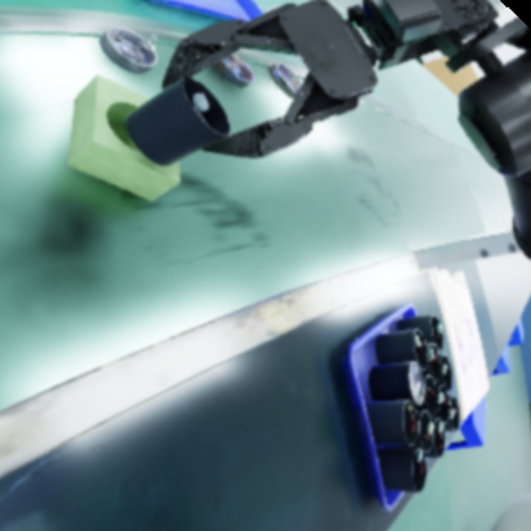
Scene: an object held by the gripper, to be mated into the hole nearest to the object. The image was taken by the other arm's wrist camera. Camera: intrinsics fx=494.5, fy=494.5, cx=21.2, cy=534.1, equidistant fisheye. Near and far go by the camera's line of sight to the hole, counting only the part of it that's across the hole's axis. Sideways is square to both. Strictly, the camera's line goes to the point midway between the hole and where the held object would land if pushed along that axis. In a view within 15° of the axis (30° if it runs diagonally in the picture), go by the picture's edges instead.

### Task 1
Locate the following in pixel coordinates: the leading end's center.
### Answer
(150, 139)
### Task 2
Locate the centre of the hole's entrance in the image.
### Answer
(136, 127)
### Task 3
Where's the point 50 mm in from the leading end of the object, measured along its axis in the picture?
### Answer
(191, 115)
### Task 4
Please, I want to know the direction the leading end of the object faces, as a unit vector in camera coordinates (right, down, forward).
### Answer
[-0.54, -0.06, 0.84]
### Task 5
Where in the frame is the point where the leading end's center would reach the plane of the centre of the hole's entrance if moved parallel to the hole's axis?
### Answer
(146, 141)
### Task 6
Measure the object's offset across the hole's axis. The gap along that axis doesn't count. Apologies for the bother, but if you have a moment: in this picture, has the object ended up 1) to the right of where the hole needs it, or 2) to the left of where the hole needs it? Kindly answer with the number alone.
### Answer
1
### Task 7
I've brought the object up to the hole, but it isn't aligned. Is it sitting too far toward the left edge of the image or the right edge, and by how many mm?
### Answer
The right edge, 16.5 mm
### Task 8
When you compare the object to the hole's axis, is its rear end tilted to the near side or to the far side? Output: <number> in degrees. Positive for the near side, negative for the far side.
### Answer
-7
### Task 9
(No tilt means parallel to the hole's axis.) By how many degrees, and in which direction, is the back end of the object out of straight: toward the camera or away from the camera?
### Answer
7°, away from the camera
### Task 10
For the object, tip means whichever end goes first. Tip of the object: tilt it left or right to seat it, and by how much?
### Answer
Right by 6°
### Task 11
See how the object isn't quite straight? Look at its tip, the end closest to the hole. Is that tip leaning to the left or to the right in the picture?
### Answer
Left
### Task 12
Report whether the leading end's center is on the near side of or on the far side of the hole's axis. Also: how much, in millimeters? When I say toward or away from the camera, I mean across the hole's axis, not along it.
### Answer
Unclear from this view: probably between 10.0 mm to the near side and 3.0 mm to the far side. I'd look again from closer, or from another side.
